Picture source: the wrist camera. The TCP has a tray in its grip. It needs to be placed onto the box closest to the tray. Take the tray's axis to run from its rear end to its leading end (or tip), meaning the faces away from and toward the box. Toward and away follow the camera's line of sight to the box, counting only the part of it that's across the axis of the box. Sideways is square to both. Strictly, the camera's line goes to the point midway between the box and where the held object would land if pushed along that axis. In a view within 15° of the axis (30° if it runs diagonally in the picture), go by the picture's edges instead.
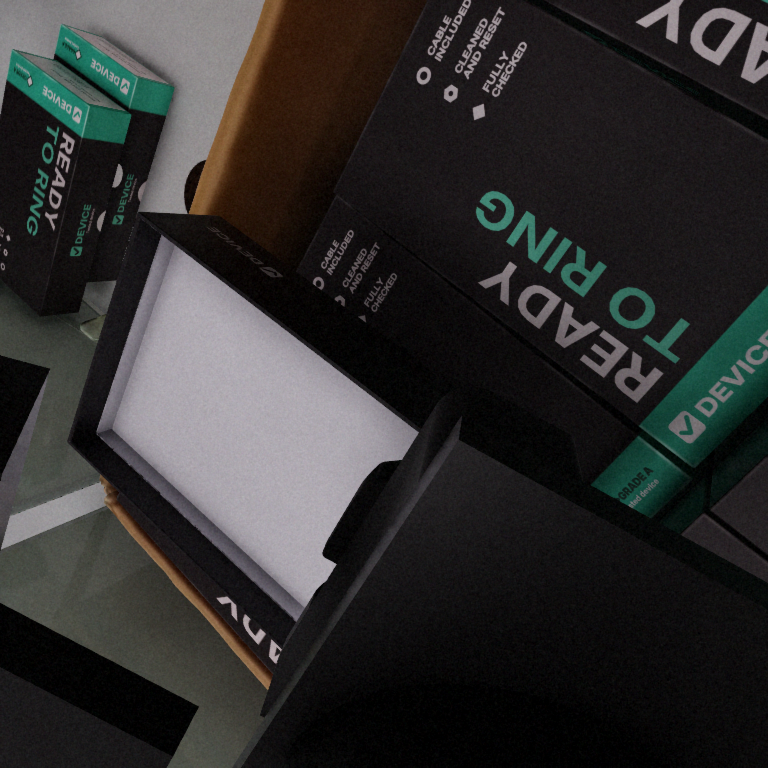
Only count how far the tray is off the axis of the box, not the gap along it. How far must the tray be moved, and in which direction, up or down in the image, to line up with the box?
5 mm up

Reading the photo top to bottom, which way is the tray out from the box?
Toward the bottom

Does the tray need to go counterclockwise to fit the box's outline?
No

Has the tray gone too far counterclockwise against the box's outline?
Yes
